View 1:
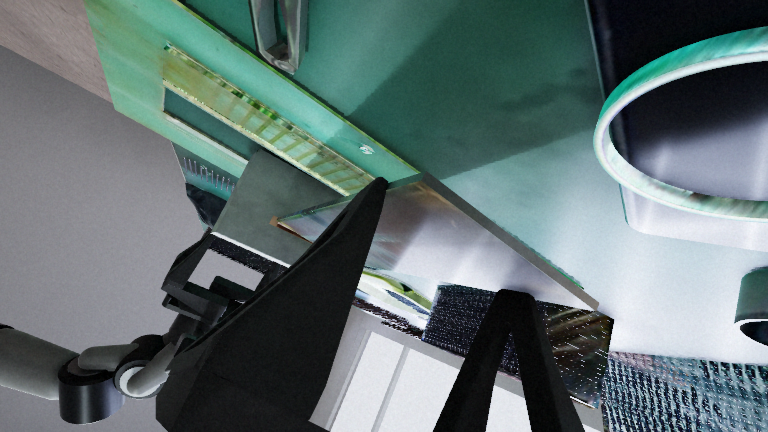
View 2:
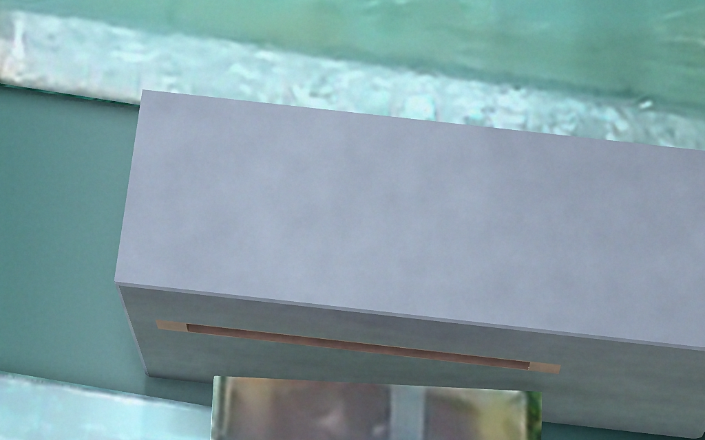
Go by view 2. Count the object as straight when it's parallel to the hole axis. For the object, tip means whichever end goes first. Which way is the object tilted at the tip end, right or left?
Left
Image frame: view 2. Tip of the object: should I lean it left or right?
Right.
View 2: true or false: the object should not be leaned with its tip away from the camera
true
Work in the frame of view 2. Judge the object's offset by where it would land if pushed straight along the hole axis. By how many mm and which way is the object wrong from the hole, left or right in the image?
5.3 mm right
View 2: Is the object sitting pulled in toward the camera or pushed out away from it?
Pulled in toward the camera, 2.4 mm.
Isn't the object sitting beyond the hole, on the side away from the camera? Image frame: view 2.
No
